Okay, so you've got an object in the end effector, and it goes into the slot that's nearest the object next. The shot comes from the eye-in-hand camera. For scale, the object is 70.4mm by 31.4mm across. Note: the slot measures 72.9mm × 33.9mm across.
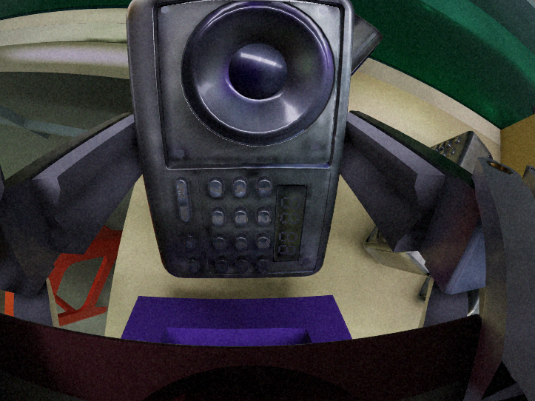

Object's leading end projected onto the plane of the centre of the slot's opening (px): (242, 313)
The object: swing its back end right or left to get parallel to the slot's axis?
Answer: Right
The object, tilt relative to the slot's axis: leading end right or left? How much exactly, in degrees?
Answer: 2 degrees right
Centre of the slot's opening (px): (235, 354)
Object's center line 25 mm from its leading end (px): (241, 214)
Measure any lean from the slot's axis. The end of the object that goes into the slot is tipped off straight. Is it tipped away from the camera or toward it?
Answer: away
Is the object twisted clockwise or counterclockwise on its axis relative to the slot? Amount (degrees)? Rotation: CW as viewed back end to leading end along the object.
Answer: 1 degree clockwise
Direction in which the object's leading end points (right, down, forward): [0.00, 0.85, 0.52]
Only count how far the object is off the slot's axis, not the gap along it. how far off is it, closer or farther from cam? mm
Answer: farther, 29 mm
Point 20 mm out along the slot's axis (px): (235, 325)
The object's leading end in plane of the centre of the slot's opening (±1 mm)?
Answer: No
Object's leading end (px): (242, 259)
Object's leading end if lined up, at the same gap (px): (234, 299)
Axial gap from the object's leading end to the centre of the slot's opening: 34 mm
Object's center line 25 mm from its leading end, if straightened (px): (243, 210)
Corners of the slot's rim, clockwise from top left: (164, 326), (307, 326), (322, 379), (150, 381)
